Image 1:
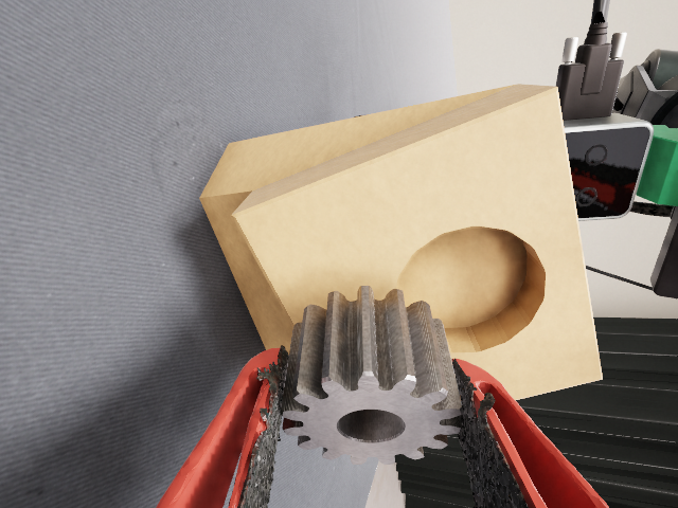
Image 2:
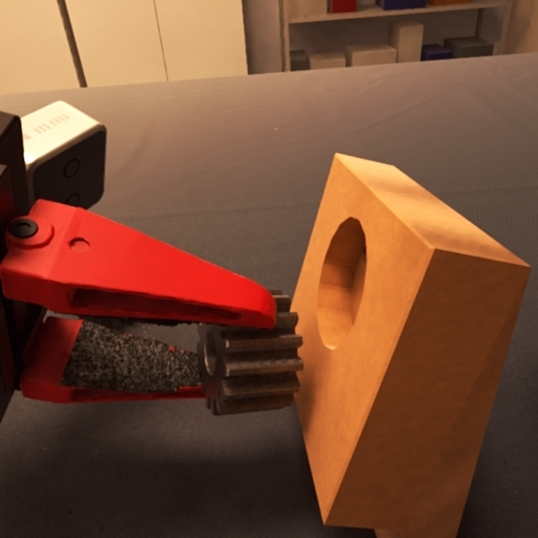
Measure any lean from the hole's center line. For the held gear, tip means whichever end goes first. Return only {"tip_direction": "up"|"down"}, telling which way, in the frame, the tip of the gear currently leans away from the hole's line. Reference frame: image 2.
{"tip_direction": "up"}

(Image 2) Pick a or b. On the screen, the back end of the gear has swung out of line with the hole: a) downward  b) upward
a

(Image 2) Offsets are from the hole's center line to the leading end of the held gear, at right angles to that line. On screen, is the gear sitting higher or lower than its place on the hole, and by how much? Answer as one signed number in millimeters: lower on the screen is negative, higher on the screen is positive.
-25 mm

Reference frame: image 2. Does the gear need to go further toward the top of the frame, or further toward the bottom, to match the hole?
Further toward the top

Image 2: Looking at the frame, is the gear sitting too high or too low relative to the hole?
Too low

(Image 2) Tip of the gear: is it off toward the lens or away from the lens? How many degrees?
Away from the lens, 9°

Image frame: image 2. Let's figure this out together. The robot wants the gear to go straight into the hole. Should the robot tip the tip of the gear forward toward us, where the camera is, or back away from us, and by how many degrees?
Forward toward us, 9 degrees.

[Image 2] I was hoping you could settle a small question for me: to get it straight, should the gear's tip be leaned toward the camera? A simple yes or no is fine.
Yes

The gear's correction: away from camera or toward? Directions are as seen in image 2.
Toward the camera.

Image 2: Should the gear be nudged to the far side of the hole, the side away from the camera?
No
